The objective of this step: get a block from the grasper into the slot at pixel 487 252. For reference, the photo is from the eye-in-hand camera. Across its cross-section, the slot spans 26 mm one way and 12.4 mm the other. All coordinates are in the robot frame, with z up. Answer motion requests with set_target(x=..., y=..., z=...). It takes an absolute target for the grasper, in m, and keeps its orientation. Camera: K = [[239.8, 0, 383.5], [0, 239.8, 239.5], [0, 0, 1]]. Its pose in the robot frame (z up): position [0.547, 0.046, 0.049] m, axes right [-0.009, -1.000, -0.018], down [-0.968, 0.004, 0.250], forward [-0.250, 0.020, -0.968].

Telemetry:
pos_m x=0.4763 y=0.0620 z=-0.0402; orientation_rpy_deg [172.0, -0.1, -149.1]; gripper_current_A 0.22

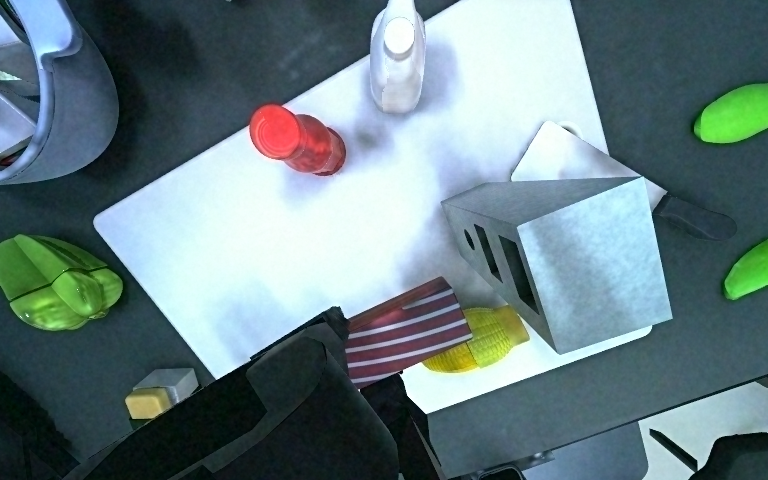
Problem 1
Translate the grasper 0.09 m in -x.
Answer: set_target(x=0.3863, y=0.0620, z=-0.0402)
